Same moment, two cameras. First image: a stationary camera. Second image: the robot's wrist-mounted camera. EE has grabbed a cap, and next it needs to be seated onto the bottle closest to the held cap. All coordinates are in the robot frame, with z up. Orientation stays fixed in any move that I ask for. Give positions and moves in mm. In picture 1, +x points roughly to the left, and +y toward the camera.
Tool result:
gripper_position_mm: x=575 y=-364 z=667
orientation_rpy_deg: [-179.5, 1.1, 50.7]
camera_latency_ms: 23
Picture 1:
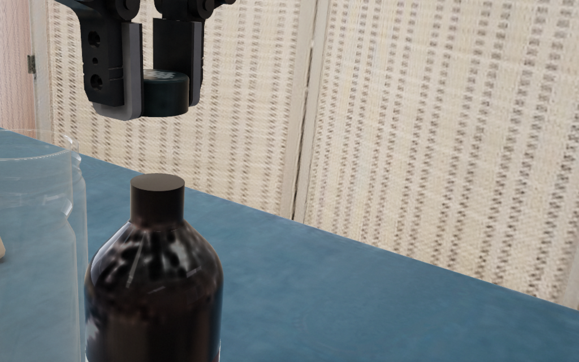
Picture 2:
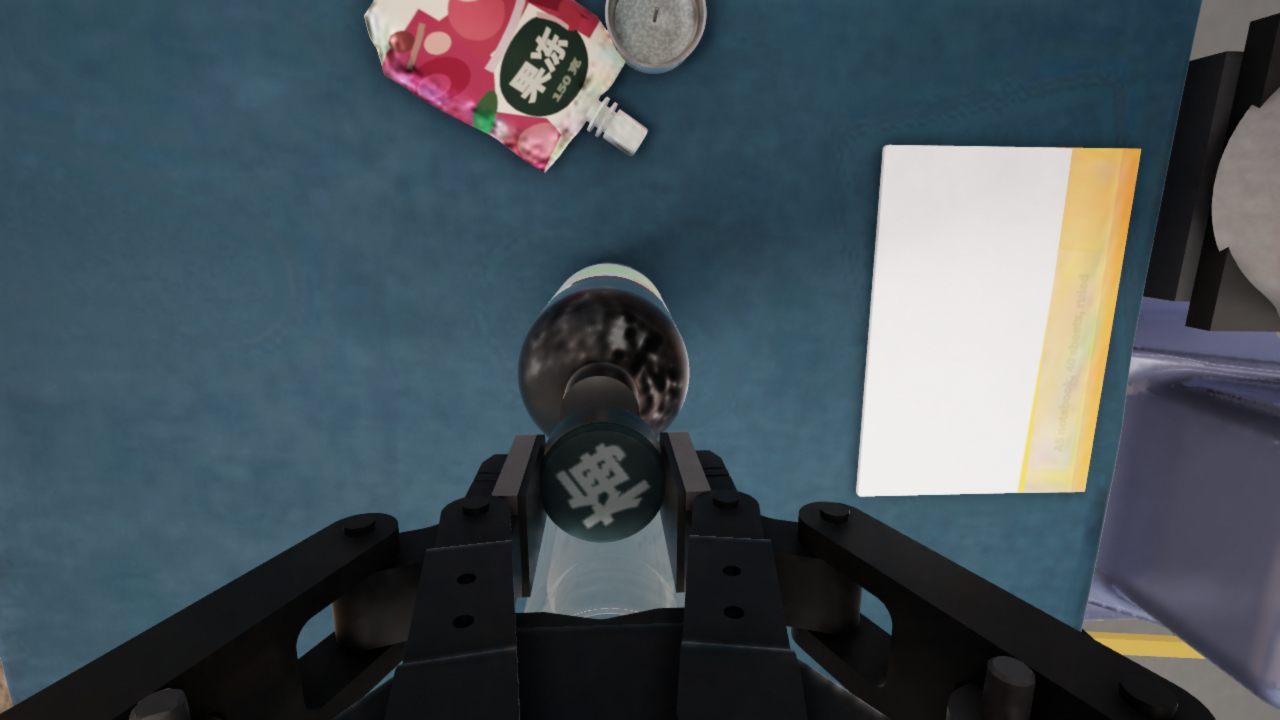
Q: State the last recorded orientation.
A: [-179.5, 1.1, 50.7]
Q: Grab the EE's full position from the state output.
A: x=575 y=-364 z=667
